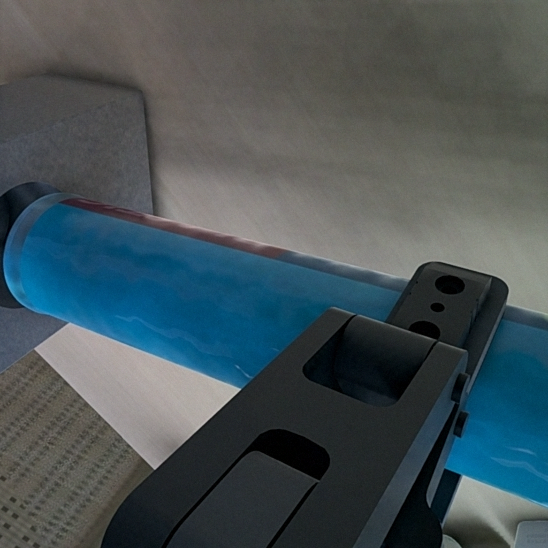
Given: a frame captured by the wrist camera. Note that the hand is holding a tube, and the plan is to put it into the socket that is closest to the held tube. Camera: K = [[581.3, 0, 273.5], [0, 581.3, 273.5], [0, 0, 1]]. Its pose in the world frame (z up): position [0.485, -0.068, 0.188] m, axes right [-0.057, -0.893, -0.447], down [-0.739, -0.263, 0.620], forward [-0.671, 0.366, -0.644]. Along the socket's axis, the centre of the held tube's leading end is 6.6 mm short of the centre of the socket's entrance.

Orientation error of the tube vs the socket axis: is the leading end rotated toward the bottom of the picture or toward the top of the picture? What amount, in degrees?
down, 1°
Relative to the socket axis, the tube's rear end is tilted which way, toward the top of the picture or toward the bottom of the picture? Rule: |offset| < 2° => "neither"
neither
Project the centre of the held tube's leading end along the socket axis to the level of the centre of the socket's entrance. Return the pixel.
(41, 247)
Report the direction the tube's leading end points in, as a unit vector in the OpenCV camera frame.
[-0.86, -0.24, 0.45]
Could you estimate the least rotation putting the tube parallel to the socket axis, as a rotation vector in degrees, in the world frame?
[3, 0, -4]
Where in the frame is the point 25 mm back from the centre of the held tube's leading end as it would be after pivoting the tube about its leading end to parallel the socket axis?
(105, 269)
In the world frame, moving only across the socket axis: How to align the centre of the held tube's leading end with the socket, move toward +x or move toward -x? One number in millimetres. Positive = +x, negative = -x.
4.3
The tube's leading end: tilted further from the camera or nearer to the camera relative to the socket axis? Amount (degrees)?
further, 5°
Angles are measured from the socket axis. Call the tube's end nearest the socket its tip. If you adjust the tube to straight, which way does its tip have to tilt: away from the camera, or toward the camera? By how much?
Toward the camera, 5 degrees
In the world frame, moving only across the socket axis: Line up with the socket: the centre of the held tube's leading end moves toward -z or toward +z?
+z
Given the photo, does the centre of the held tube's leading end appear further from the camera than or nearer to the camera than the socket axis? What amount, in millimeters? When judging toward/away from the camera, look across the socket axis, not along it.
further, 6.1 mm
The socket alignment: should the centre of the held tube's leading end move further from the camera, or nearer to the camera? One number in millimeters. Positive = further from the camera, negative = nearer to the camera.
-6.1
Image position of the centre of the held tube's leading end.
(54, 252)
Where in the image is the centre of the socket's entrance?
(29, 246)
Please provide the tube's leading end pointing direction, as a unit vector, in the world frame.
[-0.08, 1.00, -0.05]
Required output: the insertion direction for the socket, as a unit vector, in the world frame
[0.00, 1.00, 0.00]
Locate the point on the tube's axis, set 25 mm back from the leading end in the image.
(102, 267)
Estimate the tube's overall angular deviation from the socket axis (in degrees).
5°
